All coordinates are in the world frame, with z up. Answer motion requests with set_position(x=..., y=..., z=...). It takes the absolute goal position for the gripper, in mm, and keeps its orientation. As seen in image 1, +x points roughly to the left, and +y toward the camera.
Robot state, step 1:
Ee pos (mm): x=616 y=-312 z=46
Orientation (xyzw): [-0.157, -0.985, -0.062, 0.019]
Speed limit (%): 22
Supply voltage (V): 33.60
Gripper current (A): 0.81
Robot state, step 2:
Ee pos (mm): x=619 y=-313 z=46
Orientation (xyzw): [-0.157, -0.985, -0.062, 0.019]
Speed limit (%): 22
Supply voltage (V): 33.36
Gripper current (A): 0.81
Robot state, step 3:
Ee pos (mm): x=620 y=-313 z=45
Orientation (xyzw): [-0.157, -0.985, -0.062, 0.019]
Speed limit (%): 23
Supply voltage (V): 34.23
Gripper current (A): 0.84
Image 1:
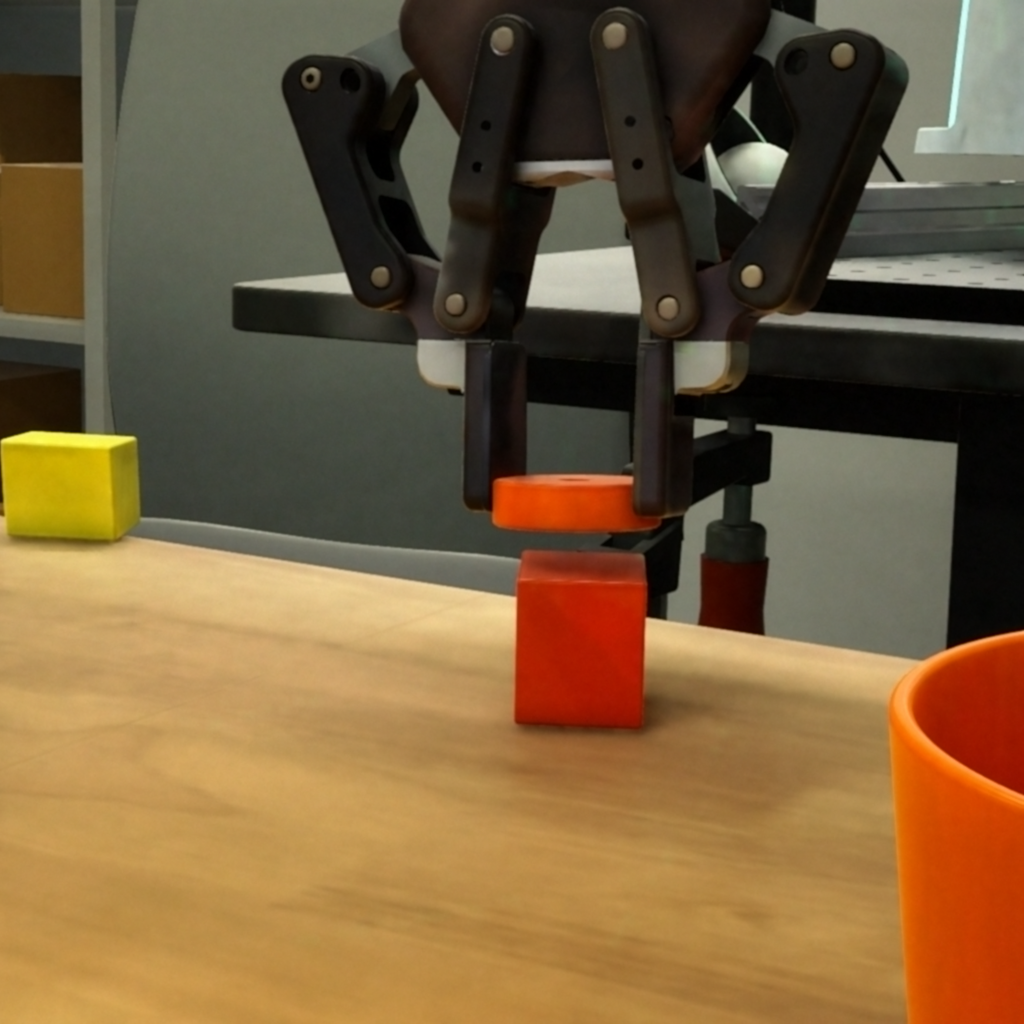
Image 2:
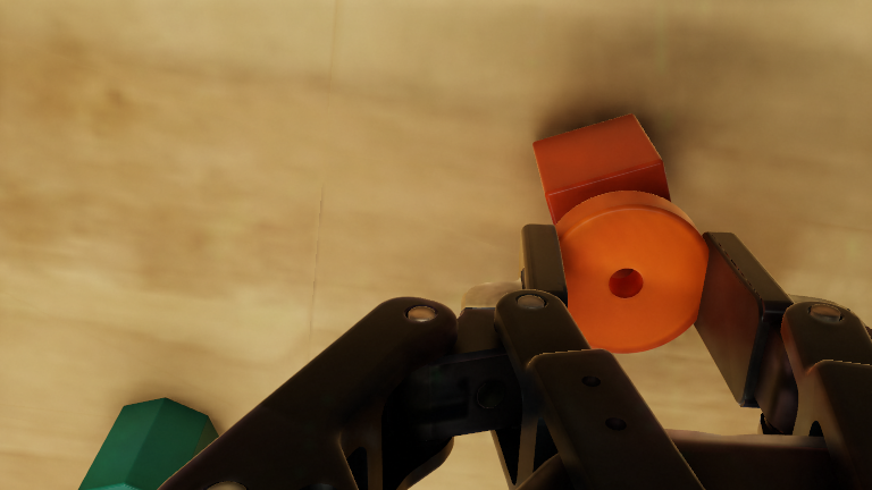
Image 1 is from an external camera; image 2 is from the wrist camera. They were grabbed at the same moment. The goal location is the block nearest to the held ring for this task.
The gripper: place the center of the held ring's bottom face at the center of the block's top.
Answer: set_position(x=618, y=-315, z=36)
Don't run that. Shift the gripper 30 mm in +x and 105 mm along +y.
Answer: set_position(x=650, y=-208, z=45)
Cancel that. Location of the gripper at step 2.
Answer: x=619 y=-313 z=46
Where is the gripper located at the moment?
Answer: x=620 y=-313 z=45
